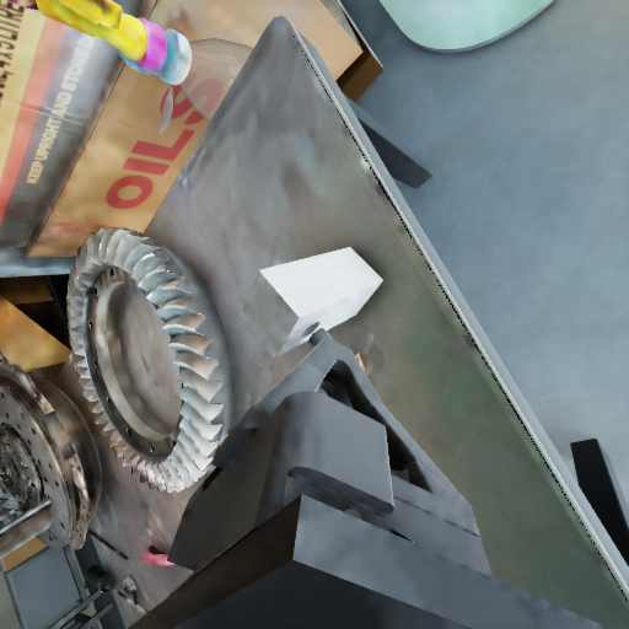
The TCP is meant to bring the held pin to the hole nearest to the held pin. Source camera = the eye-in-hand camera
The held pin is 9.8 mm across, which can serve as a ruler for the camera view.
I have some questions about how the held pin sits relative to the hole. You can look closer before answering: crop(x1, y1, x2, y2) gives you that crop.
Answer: crop(240, 240, 370, 370)
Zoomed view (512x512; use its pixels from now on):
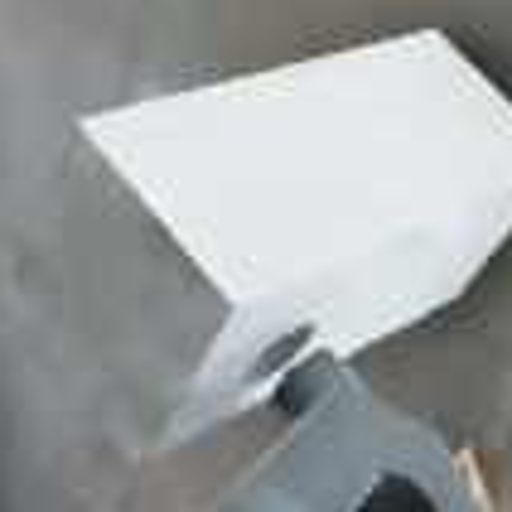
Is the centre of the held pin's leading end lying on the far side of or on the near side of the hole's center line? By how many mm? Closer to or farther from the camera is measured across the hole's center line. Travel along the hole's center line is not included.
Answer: Can't tell exactly from this view: probably between 12.0 mm to the near side and 2.0 mm to the near side. I'd look again from closer, or from another side.
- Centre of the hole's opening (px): (279, 354)
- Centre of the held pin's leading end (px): (298, 373)
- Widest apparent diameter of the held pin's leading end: 81 px
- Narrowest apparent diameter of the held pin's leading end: 20 px
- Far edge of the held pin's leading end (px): (305, 380)
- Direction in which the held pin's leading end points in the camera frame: [-0.64, -0.71, 0.30]
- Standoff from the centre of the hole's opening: 6.0 mm
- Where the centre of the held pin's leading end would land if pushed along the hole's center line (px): (267, 337)
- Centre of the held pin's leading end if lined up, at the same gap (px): (308, 388)
